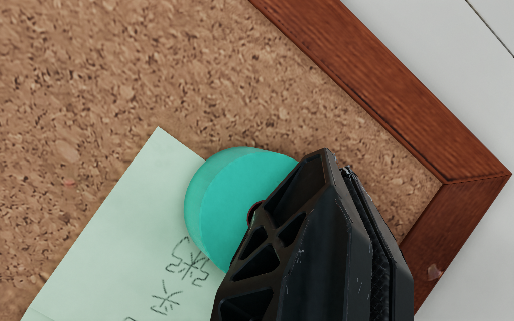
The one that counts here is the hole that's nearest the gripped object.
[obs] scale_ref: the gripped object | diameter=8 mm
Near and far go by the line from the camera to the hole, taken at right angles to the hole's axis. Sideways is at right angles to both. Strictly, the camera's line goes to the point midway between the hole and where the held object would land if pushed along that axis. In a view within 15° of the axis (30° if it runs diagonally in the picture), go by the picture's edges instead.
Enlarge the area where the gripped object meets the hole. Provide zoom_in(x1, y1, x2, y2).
zoom_in(170, 80, 360, 270)
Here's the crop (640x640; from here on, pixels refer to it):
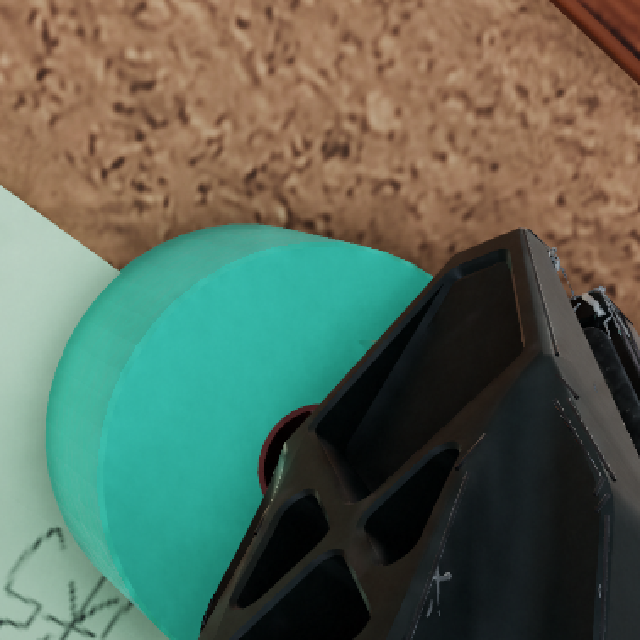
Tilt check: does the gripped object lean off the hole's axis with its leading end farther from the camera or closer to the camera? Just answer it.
Closer
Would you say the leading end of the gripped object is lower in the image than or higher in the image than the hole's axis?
Higher
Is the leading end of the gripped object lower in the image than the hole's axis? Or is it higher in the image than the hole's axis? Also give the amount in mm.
9.7 mm higher
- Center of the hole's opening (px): [318, 466]
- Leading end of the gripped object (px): [358, 341]
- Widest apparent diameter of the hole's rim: 115 px
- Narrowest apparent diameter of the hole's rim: 105 px
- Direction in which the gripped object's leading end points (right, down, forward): [-0.48, -0.15, 0.86]
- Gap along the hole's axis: 3.4 mm
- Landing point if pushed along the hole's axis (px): [342, 335]
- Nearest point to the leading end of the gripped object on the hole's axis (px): [333, 474]
